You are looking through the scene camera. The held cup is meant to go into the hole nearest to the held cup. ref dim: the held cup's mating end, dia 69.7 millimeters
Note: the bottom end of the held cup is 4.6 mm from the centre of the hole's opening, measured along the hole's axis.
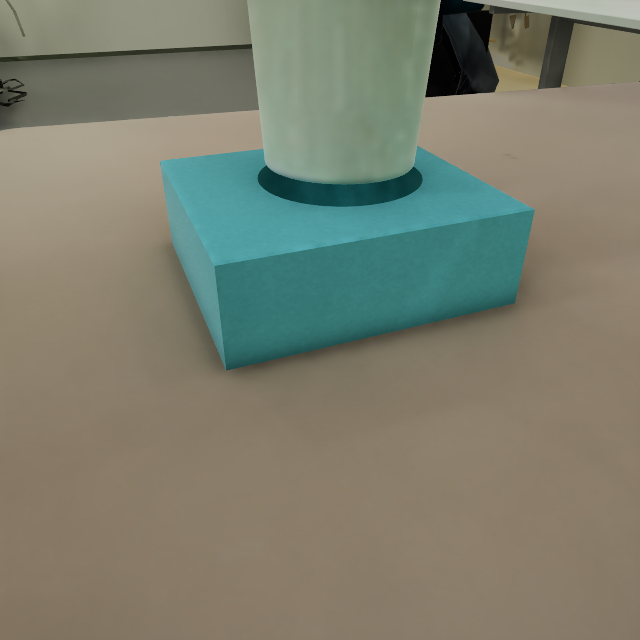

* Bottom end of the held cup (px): (339, 164)
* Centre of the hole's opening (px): (339, 175)
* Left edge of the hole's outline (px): (258, 174)
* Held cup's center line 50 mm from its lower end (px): (342, 38)
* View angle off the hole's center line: 71°
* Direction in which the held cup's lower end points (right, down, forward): [-0.01, 0.87, 0.49]
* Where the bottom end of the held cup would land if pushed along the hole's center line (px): (339, 174)
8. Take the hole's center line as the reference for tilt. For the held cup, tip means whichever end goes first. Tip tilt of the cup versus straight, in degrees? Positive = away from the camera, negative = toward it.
-4°
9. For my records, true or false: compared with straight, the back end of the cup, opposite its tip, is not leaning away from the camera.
False
